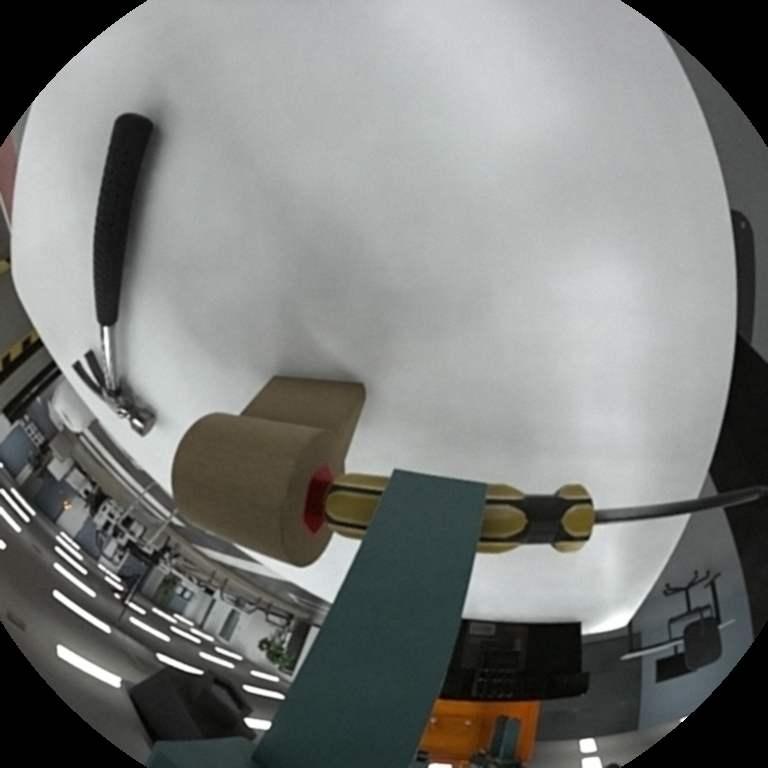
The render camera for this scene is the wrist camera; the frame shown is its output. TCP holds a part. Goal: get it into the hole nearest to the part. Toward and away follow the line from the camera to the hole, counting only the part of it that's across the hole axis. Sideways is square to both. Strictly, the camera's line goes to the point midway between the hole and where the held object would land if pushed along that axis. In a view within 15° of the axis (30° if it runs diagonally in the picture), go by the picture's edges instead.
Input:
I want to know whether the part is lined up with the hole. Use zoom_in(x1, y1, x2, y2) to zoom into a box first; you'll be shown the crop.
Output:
zoom_in(190, 330, 530, 670)
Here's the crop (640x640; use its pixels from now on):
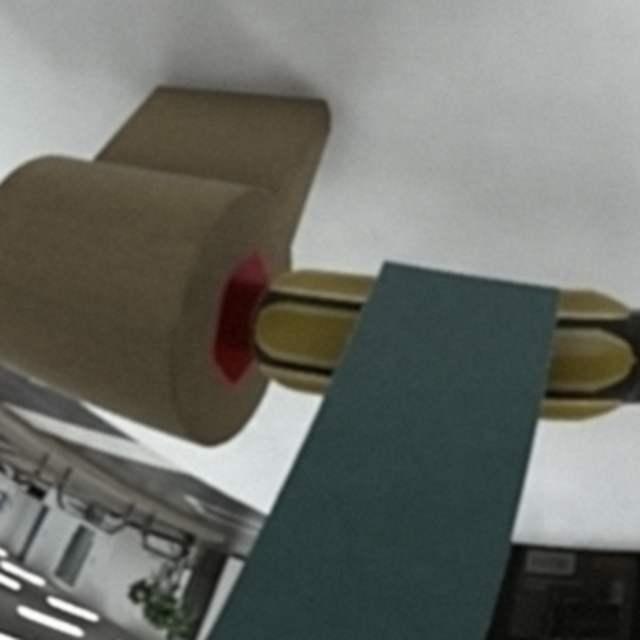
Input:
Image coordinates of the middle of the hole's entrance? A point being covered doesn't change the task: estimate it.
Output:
(244, 320)
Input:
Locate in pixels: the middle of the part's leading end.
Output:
(258, 322)
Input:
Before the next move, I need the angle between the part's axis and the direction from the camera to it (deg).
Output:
67
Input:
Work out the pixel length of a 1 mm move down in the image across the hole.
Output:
5.3
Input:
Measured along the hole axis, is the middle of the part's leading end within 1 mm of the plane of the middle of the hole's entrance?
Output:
no
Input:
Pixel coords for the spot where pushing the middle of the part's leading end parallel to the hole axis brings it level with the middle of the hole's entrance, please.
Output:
(228, 316)
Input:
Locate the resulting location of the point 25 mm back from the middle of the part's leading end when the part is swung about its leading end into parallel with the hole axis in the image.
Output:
(405, 350)
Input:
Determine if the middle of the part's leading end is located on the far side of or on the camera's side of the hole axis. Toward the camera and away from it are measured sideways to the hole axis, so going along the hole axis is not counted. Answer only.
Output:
camera's side
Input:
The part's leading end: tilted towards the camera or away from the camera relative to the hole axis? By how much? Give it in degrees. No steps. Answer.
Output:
1° away
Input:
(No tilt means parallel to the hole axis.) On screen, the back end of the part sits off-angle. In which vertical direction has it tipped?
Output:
Up
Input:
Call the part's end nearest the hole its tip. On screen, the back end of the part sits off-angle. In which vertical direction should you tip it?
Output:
Down
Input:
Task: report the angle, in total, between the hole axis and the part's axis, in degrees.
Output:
3
